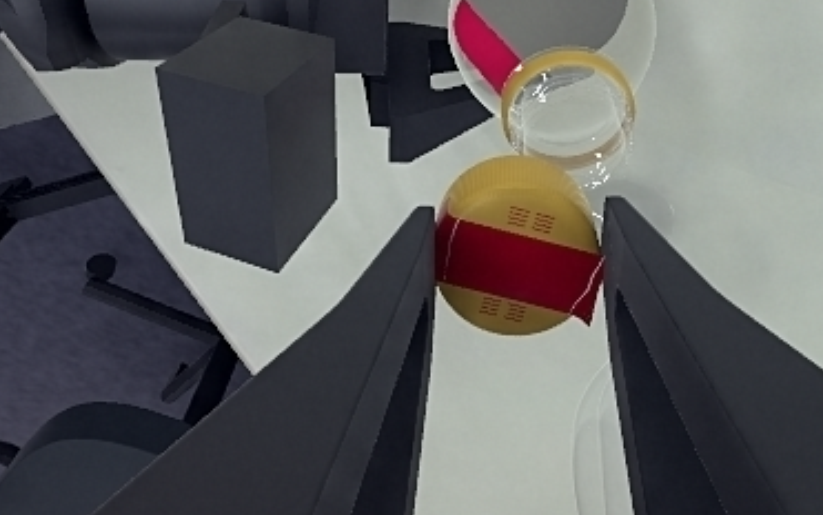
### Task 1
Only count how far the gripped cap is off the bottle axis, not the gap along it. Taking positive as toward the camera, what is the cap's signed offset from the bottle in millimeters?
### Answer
-2 mm
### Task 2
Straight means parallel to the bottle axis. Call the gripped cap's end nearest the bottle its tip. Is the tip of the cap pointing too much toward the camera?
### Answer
No
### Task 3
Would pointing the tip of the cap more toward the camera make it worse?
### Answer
No
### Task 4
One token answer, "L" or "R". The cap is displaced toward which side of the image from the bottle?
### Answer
L
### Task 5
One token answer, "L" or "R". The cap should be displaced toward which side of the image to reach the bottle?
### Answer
R
